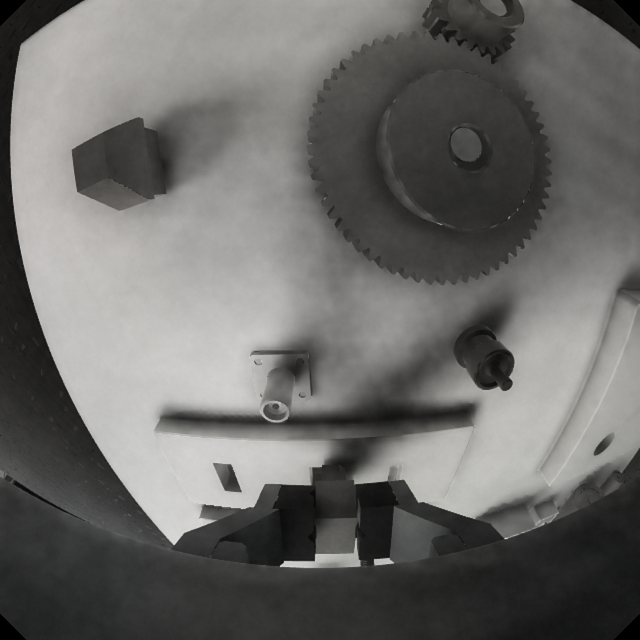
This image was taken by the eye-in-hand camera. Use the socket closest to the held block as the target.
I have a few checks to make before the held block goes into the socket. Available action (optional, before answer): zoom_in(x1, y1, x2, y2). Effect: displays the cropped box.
zoom_in(280, 420, 450, 590)
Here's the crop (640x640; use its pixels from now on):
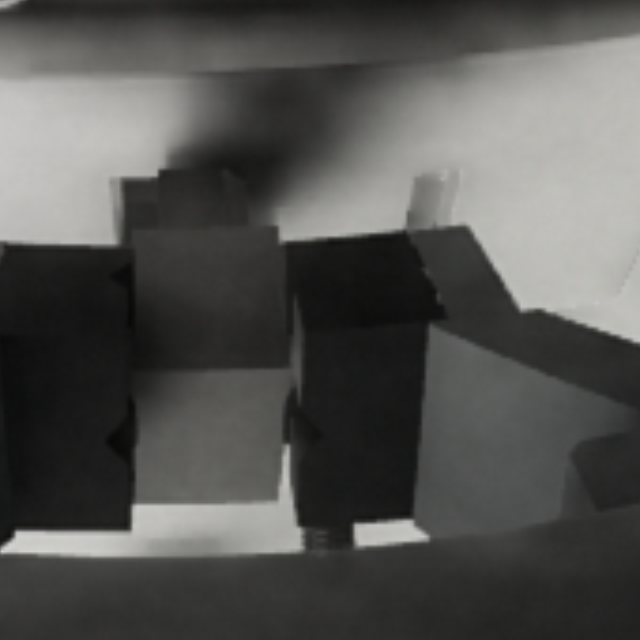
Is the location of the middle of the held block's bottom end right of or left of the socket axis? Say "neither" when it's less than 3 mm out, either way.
Right
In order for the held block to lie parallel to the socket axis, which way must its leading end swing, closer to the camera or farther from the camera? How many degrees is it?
Closer, 9 degrees
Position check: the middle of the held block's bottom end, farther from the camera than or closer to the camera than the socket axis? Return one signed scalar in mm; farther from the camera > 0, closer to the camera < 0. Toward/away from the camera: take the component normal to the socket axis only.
-3.9
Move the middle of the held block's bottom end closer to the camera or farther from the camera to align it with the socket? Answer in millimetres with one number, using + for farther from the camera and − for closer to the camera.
3.9
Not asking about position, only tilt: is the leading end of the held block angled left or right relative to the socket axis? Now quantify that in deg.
0 degrees
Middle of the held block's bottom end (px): (201, 228)
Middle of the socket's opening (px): (165, 232)
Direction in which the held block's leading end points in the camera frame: [0.01, -0.26, 0.97]
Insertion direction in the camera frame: [0.00, -0.41, 0.91]
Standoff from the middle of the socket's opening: 2.3 mm
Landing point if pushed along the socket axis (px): (201, 210)
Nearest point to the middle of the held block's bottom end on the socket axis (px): (165, 251)
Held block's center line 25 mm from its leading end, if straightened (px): (210, 457)
